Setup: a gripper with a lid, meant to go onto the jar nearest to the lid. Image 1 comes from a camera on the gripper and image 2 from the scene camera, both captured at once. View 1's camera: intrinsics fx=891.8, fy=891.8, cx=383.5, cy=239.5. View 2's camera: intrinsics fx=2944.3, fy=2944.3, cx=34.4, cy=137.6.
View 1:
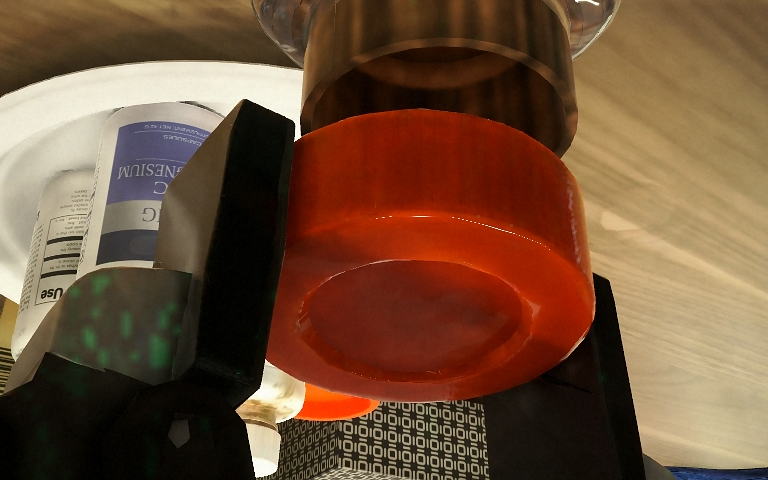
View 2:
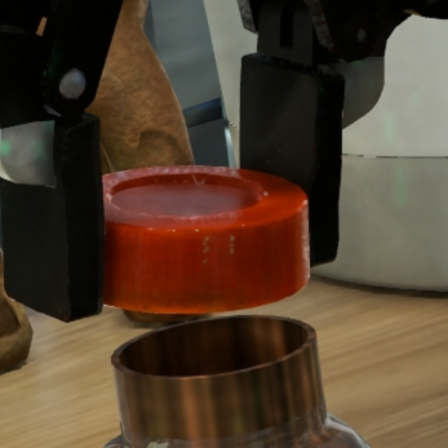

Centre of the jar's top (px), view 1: [437, 132]
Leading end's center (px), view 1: [414, 226]
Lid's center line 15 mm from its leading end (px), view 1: [414, 324]
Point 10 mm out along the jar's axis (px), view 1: [439, 195]
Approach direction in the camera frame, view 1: [0.01, -0.87, 0.49]
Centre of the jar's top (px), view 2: [213, 346]
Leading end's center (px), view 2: [186, 277]
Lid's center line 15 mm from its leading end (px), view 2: [185, 196]
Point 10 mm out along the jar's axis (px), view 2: [205, 292]
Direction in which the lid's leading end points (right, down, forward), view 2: [0.02, 0.97, 0.25]
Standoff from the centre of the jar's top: 12.1 mm
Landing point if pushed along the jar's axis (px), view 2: [195, 341]
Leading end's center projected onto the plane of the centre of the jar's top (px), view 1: [413, 150]
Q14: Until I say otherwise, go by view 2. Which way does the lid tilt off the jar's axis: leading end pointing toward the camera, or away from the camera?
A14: Away
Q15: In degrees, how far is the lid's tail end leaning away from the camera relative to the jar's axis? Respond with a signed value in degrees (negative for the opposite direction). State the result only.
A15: -2
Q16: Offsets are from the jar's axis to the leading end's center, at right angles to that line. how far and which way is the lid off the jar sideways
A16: 3.0 mm left
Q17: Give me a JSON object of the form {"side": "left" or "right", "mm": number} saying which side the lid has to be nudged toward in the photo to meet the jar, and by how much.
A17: {"side": "right", "mm": 3.0}
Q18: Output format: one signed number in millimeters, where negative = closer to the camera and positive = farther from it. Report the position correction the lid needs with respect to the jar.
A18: -4.3
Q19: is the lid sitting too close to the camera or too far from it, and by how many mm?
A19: too far from the camera, 4.3 mm
